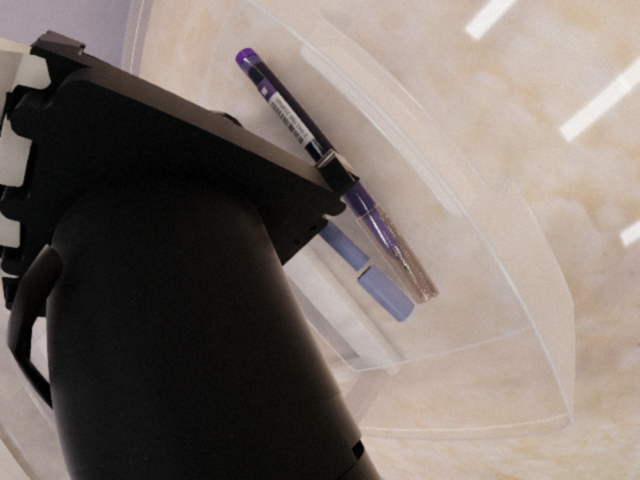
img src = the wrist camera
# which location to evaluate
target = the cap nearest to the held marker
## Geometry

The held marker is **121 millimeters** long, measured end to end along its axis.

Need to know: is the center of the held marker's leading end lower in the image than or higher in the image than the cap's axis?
higher
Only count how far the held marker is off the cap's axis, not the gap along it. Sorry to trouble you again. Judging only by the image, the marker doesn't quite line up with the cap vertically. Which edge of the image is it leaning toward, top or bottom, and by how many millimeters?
Top, 2.4 mm
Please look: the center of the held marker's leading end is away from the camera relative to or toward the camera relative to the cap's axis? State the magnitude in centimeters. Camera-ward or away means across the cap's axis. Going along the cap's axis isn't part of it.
Can't tell exactly from this view: somewhere between 2.60 cm toward and 0.10 cm away. I'd look again from closer, or from another side.
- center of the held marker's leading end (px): (363, 265)
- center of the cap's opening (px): (364, 272)
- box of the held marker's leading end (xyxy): [356, 258, 370, 271]
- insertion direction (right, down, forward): [0.71, 0.70, -0.11]
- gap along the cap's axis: 0.29 cm
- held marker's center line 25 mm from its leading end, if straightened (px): (326, 228)
